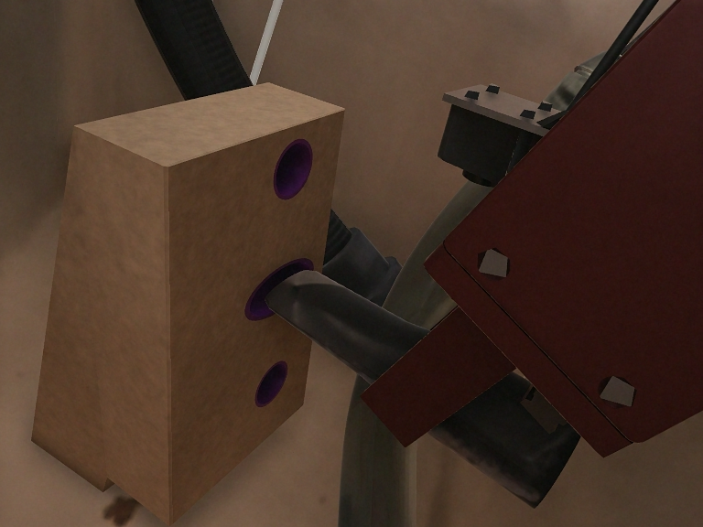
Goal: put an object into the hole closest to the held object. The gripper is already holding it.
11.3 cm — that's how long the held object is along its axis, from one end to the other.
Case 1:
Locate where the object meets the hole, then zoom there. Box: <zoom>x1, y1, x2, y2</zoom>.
<zoom>170, 110, 570, 510</zoom>
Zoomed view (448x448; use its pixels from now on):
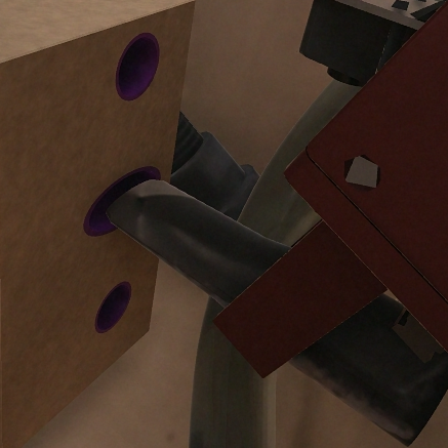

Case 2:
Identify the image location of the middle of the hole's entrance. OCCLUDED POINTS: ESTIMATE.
(124, 200)

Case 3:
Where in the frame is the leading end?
(131, 196)

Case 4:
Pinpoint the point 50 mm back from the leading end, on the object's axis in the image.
(253, 275)

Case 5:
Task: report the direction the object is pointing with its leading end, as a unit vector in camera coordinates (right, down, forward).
[-0.81, -0.49, 0.33]

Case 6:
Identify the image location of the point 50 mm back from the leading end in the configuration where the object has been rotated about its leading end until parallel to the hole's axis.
(257, 260)

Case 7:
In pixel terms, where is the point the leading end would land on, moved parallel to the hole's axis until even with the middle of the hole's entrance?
(125, 193)

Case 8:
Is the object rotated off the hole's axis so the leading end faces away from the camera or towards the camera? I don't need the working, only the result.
towards

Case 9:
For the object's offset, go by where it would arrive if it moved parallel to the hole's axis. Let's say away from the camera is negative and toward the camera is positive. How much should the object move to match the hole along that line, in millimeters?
-2 mm

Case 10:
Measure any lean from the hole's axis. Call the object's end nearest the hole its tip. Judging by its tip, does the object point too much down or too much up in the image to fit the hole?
up

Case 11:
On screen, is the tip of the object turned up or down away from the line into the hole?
up

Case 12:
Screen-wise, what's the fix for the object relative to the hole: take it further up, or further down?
Take it further down on the screen.

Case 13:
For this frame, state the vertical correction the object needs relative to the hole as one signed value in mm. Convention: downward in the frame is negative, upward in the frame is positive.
-2 mm
